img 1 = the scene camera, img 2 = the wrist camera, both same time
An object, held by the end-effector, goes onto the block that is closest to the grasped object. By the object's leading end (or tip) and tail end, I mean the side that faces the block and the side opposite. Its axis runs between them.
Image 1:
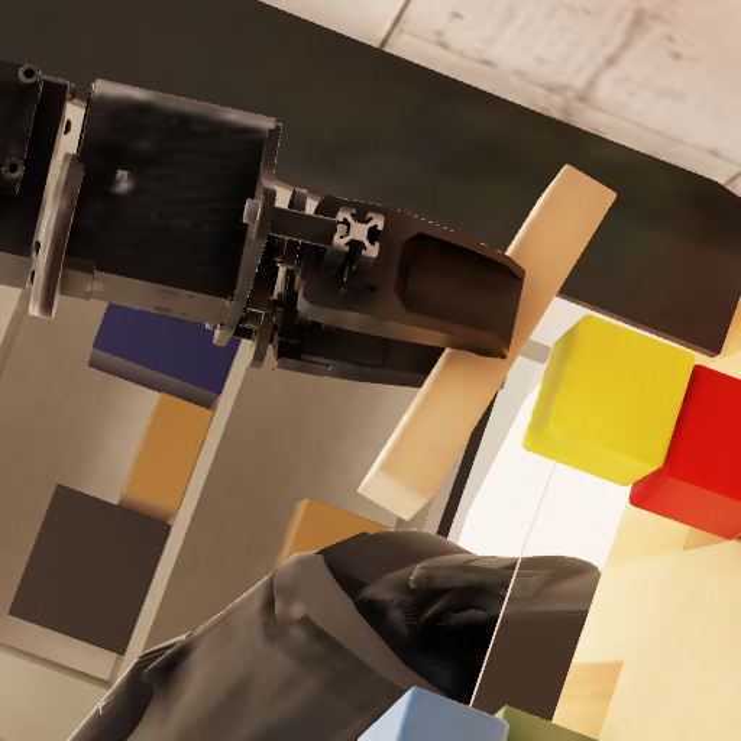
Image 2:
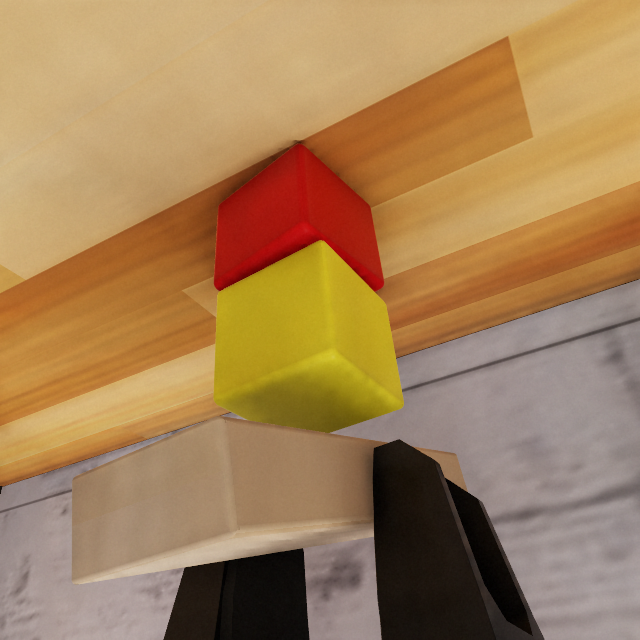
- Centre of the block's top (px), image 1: [551, 381]
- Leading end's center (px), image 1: [512, 358]
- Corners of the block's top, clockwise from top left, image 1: [554, 339], [585, 310], [547, 426], [517, 450]
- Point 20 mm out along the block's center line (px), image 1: [474, 352]
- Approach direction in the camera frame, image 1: [0.93, 0.35, 0.09]
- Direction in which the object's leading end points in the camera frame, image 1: [0.84, 0.54, 0.01]
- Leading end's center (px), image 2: [316, 461]
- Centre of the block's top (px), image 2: [312, 407]
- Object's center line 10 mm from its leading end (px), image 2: [327, 512]
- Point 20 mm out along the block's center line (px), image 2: [320, 504]
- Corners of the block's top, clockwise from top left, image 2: [208, 405], [334, 353], [408, 409], [296, 447]
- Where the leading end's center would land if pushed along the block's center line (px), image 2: [312, 411]
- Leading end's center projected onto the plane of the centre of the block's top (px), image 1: [554, 373]

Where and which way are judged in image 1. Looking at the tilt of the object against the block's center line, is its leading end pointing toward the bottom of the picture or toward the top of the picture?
Down

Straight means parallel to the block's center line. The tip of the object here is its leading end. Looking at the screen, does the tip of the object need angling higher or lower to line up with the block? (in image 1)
Higher

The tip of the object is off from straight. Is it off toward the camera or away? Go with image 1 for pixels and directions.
toward

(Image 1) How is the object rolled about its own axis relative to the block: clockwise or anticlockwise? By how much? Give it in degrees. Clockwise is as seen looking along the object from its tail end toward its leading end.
0°

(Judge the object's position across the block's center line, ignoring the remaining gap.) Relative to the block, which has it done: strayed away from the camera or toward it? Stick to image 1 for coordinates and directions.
toward

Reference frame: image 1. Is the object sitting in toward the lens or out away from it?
in

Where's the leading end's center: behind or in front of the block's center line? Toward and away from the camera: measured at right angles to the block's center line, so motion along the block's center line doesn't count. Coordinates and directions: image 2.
Behind

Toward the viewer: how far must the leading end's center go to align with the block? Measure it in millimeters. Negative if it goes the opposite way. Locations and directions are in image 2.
2.1
